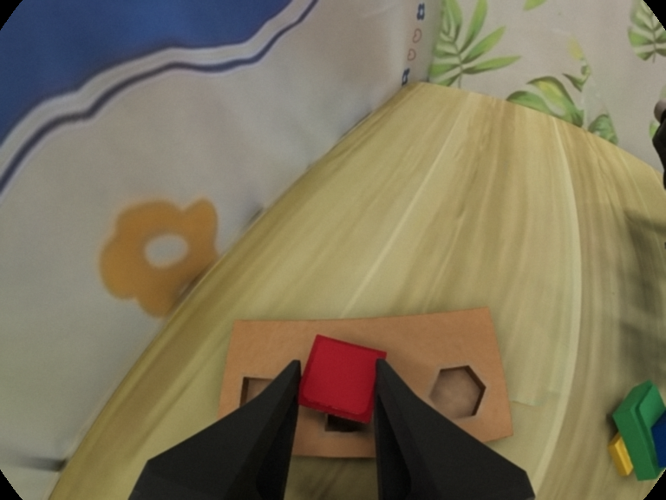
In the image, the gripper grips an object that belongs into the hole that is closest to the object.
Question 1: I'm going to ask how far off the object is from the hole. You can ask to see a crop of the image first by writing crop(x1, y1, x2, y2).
crop(280, 320, 440, 480)
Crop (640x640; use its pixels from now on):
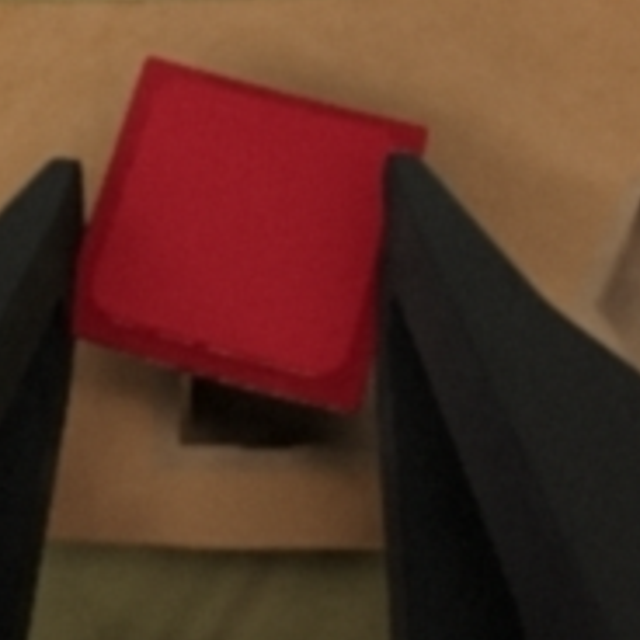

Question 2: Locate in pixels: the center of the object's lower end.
[245, 244]

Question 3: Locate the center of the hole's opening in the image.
[309, 324]

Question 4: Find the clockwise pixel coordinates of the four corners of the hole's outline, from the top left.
[186, 208], [432, 199], [441, 441], [178, 445]

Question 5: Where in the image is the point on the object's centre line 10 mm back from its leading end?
[247, 229]

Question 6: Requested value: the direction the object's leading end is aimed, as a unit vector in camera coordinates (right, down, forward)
[0.00, 0.59, 0.81]

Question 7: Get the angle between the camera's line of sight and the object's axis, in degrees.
9

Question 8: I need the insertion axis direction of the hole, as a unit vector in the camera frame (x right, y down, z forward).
[0.13, 0.63, 0.76]

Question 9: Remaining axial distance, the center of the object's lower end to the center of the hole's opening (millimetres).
Can't tell exactly from nearly end-on: roughly 15 to 31 mm. A look from the side would help.

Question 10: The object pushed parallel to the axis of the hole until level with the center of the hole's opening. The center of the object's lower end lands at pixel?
[265, 283]

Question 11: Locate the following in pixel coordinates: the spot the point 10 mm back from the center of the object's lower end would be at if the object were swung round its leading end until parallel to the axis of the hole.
[234, 224]

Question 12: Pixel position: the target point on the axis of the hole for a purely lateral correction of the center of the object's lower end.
[297, 293]

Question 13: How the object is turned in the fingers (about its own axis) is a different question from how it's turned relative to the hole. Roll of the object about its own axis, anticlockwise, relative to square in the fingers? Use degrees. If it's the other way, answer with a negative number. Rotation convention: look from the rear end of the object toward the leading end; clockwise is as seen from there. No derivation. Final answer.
-13

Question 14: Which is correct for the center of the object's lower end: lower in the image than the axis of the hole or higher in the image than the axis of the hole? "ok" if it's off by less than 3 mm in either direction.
higher

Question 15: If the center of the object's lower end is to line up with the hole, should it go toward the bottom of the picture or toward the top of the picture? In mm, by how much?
6.0 mm down

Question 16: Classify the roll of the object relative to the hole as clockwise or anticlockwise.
clockwise

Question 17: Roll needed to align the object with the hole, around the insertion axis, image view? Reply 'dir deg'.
ccw 15

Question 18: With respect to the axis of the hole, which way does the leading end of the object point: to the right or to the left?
left

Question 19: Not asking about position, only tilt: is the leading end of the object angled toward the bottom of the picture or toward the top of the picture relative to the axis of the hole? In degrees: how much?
3° up

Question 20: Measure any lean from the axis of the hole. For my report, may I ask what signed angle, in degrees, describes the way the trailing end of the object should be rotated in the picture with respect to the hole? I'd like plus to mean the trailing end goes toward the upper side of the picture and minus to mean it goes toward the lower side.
+3°

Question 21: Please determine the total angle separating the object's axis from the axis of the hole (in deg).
8
